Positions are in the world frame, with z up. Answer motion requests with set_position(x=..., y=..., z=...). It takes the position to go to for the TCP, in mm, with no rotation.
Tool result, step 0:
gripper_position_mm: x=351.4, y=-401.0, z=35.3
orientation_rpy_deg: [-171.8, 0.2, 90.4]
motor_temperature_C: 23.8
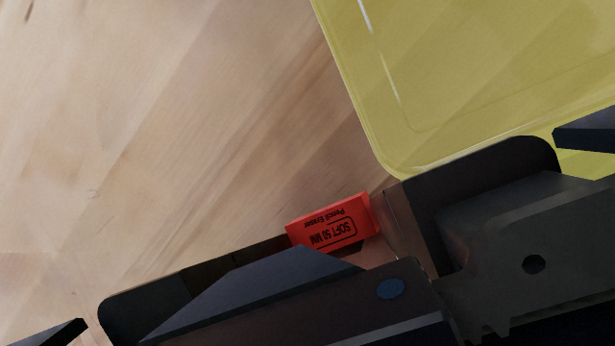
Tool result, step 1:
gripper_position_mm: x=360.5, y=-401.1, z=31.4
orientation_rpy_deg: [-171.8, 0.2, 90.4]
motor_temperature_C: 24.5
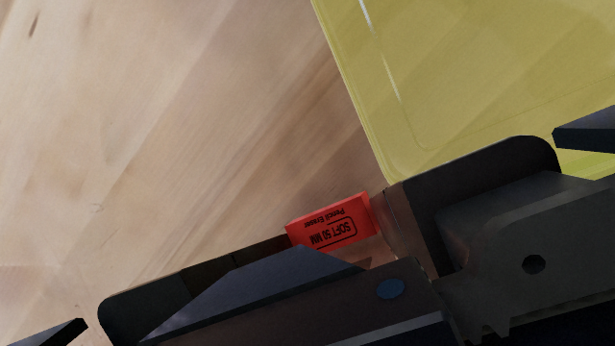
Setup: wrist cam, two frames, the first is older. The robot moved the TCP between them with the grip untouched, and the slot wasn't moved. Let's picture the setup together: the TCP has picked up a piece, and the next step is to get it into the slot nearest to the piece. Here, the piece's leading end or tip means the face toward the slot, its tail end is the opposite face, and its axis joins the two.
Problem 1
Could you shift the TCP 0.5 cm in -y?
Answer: set_position(x=360.5, y=-406.1, z=31.4)
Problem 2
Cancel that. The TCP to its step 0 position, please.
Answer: set_position(x=351.4, y=-401.0, z=35.3)
